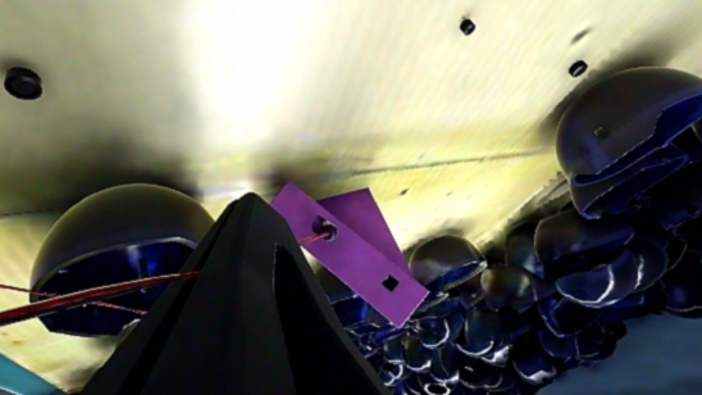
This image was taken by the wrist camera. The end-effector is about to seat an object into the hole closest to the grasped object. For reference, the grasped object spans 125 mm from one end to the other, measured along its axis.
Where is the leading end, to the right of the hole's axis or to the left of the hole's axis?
Right
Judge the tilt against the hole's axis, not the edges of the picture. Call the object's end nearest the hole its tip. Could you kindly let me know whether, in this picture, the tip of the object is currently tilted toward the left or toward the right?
The tip is tilted toward the right.
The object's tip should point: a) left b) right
a
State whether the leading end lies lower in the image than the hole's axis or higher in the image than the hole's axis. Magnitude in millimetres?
Lower, 2.8 mm
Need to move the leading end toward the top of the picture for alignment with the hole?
Yes
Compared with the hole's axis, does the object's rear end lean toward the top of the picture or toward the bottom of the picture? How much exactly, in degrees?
Down, 14 degrees
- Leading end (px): (330, 230)
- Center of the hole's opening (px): (319, 226)
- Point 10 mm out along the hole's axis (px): (314, 220)
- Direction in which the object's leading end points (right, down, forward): [0.28, -0.05, 0.96]
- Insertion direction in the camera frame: [0.20, 0.19, 0.96]
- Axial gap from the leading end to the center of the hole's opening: 3.7 mm
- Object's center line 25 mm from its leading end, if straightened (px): (317, 216)
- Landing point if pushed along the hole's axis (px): (332, 232)
